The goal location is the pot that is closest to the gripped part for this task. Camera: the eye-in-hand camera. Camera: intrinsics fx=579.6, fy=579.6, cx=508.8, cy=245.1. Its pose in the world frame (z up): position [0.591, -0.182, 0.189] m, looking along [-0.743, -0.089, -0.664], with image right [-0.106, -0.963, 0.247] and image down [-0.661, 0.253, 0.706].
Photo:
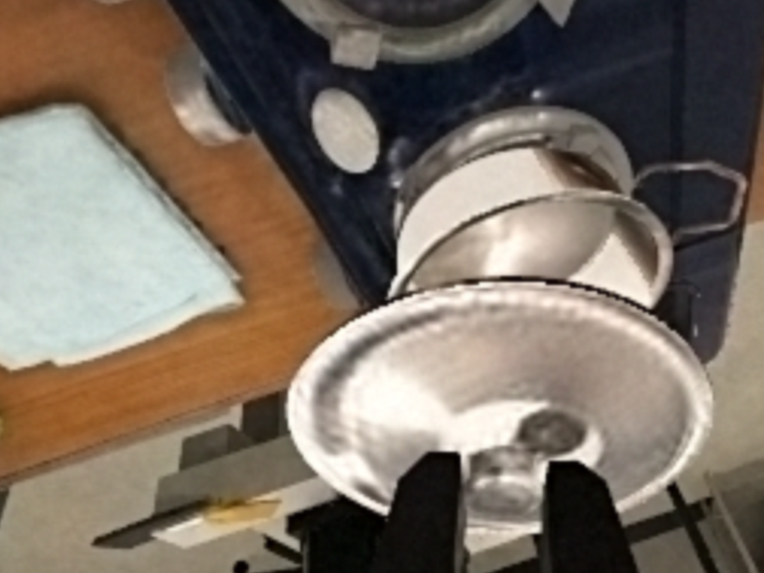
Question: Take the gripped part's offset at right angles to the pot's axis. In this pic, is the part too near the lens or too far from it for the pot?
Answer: Too near
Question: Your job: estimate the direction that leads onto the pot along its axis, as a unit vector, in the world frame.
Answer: [0.00, 0.00, -1.00]
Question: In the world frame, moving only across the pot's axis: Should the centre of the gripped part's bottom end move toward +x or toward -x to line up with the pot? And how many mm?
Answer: 20.9 mm -x
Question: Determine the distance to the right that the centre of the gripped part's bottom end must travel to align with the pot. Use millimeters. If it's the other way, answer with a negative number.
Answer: 17.1
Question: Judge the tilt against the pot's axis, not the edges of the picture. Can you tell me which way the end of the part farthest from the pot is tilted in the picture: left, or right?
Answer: Left
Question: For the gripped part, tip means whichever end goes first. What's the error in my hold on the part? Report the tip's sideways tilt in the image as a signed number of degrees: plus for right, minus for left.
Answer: 12°
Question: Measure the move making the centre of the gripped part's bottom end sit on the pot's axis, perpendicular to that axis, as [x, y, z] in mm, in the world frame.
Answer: [-20.9, -18.5, 0.0]
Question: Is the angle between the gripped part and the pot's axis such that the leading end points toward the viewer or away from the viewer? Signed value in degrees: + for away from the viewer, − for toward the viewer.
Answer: 10
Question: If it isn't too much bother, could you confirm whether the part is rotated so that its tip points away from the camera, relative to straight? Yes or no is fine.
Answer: Yes
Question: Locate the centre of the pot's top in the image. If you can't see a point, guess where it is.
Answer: (533, 307)
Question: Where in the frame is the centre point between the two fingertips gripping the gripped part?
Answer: (502, 470)
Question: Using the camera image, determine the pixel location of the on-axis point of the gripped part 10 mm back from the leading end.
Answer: (504, 469)
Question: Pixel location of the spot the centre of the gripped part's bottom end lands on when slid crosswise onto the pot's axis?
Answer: (581, 443)
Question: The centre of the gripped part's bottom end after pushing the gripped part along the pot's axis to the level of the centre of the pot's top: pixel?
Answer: (464, 281)
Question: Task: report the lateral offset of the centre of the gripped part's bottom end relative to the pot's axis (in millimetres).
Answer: 27.9
